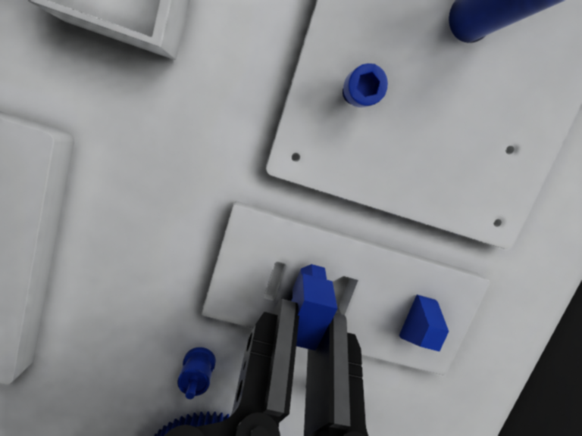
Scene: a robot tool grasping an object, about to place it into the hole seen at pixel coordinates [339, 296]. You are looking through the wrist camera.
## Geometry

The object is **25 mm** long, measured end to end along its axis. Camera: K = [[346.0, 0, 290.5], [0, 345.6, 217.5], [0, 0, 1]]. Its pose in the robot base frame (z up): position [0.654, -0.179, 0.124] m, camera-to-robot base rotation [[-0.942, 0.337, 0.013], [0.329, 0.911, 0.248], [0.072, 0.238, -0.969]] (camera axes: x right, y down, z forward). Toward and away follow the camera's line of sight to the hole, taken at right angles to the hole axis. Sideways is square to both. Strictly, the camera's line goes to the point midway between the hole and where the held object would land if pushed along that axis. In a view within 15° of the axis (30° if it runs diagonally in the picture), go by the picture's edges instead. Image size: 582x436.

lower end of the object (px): (307, 281)
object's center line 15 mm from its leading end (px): (309, 306)
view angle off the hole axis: 29°
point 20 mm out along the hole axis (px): (350, 321)
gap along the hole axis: 2.6 mm
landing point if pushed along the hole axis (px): (306, 279)
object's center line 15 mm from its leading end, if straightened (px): (311, 298)
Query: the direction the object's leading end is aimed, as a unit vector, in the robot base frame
[-0.13, -0.20, -0.97]
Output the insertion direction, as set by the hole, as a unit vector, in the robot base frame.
[0.00, 0.00, -1.00]
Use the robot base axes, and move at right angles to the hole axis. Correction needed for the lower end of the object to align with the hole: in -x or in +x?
-x
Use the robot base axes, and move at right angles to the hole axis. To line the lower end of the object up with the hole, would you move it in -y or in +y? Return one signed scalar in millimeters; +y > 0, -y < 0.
+12.8
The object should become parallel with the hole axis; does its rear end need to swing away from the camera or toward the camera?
toward
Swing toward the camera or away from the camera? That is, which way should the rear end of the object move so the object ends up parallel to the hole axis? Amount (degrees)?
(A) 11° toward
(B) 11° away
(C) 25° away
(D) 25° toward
A
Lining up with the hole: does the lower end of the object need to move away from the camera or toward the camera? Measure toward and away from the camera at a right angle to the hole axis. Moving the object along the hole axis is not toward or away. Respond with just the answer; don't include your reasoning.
away
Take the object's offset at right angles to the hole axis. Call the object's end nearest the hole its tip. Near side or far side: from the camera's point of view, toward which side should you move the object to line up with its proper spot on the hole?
Far side
